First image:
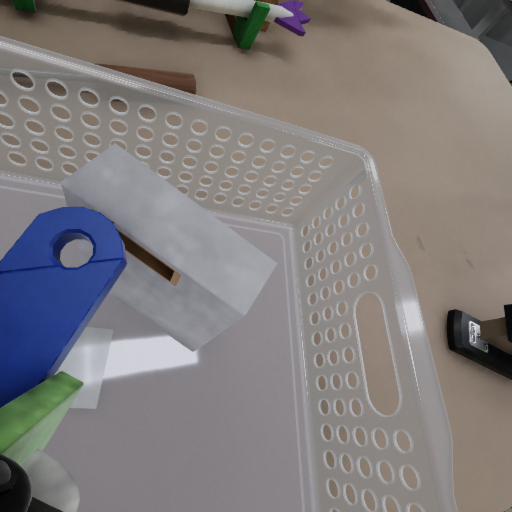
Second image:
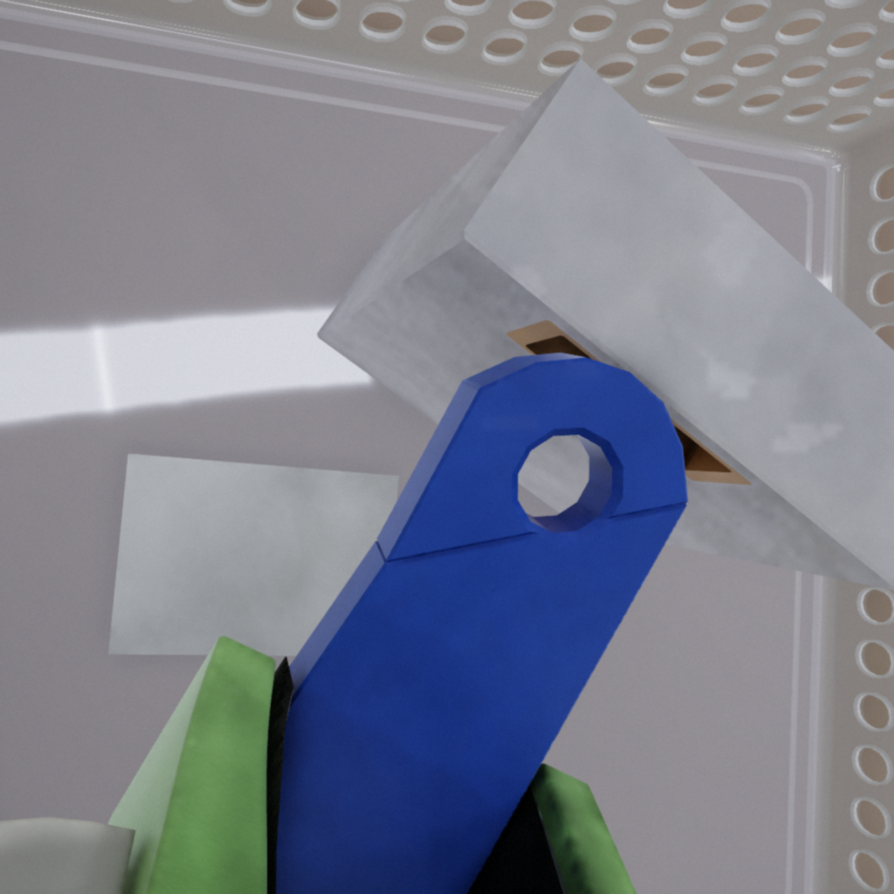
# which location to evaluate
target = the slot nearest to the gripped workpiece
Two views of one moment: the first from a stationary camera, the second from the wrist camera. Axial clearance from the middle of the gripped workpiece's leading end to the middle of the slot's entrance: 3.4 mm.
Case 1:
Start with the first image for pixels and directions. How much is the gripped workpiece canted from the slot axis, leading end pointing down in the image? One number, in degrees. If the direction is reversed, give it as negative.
-9
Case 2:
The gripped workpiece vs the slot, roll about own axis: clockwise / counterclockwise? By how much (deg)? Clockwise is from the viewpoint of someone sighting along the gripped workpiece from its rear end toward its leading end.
1° counterclockwise
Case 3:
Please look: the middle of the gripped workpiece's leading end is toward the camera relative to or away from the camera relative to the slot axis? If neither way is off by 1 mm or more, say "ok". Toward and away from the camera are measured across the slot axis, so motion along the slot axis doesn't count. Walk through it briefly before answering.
The first image: leading end at (103, 217), slot at (138, 252)
The second image: leading end at (618, 371), slot at (627, 408)
Let g be the gap along the axis, d the offset away from the first image's camera, and s the offset downward in the first image
s ≈ -14.1 mm
In the first image it looks -1.1 mm out along the axis: 0.94 g + 0.34 d + 0.02 s = -1.1
In the second image it looks -2.6 mm across the axis (right is positive): -0.68 d + 0.73 s = -2.6
Solving: g = 3.2 mm, d = -11.3 mm
Answer: toward
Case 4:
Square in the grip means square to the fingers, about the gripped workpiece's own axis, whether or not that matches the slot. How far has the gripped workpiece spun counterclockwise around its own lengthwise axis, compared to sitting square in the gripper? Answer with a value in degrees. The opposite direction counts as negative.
+1
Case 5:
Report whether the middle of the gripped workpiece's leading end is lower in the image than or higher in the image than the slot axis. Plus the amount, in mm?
14.1 mm higher
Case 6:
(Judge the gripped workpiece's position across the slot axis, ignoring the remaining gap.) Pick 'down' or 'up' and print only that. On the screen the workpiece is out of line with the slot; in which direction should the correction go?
down
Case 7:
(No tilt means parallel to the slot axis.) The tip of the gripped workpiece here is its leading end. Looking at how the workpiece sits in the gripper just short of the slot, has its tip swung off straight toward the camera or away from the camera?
Its tip has swung 10° toward the camera.
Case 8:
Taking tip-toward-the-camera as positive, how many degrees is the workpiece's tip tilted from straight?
10 degrees
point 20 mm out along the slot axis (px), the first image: (93, 299)
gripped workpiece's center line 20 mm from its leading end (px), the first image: (55, 277)
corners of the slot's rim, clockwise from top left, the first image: (104, 220), (174, 271), (170, 281), (105, 235)
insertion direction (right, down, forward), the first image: [0.47, -0.70, 0.53]
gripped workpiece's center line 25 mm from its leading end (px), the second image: (486, 590)
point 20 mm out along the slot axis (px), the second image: (540, 552)
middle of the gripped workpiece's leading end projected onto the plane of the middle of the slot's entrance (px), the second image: (635, 343)
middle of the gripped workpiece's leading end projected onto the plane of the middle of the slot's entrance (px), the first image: (112, 210)
